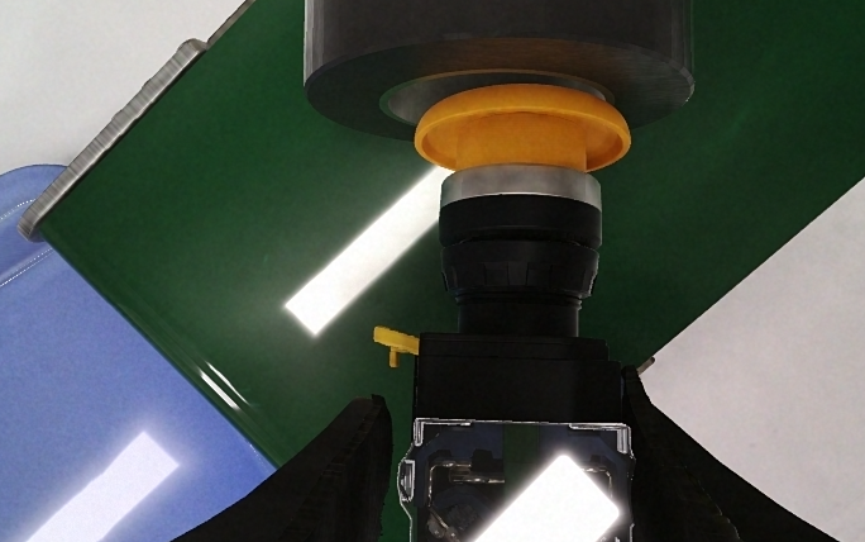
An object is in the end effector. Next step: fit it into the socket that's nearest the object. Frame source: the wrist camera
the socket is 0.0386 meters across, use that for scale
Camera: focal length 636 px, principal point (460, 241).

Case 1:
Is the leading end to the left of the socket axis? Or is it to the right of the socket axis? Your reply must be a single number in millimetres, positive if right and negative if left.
5
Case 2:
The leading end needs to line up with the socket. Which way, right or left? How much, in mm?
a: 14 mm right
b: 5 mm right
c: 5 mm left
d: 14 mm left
c
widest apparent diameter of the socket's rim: 217 px
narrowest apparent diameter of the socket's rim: 60 px
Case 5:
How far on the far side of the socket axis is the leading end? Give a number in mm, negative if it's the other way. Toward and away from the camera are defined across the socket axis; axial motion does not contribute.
1
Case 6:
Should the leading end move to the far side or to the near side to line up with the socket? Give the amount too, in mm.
1 mm to the near side
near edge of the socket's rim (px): (493, 72)
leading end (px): (520, 119)
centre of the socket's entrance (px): (495, 107)
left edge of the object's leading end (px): (424, 119)
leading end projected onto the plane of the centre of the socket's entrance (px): (520, 108)
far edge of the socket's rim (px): (497, 132)
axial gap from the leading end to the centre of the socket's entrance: 2 mm
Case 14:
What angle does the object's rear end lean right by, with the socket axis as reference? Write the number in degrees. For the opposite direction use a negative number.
-1
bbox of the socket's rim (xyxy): [387, 72, 605, 132]
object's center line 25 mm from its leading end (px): (519, 255)
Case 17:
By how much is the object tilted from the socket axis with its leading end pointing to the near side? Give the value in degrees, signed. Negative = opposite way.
-8
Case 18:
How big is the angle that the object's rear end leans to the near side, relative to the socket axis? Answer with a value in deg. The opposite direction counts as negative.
8
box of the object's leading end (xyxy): [423, 75, 621, 152]
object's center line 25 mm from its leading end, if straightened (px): (521, 258)
